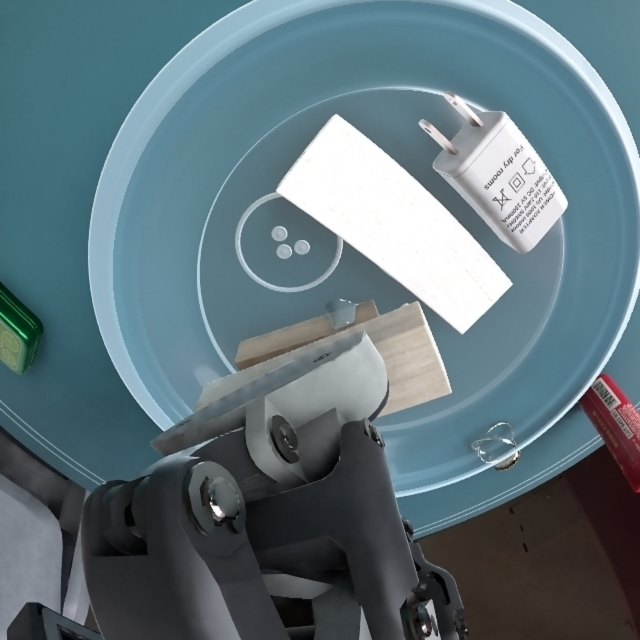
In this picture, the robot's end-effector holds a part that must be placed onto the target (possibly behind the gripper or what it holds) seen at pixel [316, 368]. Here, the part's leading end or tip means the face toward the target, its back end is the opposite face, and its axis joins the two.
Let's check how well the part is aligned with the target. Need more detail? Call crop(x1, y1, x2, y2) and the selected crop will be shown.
crop(150, 210, 480, 540)
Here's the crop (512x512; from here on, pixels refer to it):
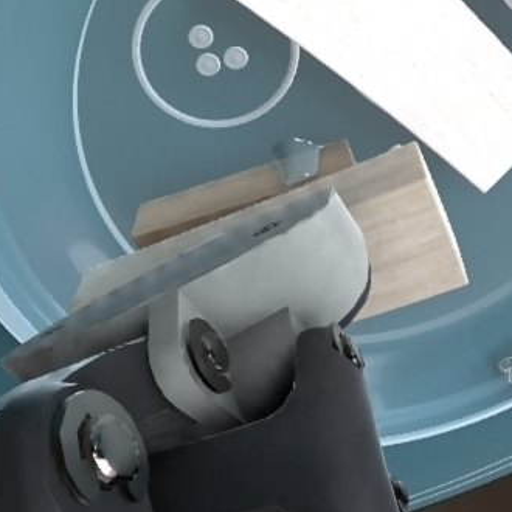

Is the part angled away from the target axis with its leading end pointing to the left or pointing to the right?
Right

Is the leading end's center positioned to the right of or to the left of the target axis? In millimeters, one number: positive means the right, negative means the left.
0.0

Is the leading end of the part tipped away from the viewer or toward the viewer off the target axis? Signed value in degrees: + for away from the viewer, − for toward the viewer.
1.3

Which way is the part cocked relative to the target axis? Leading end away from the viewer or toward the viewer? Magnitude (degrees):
1.3° away

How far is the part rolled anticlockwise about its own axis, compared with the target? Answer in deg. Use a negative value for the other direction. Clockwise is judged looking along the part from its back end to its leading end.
9.7

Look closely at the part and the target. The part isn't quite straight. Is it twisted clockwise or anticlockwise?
anticlockwise

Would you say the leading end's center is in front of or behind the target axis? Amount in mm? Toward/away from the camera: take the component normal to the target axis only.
2.9 mm in front
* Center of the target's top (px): (258, 246)
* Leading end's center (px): (258, 260)
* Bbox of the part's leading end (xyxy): [88, 139, 456, 337]
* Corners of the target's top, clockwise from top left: (128, 236), (358, 165), (382, 252), (177, 309)
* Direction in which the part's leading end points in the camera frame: [0.11, -0.52, 0.85]
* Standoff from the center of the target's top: 8.4 mm
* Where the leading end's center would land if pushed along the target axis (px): (257, 237)
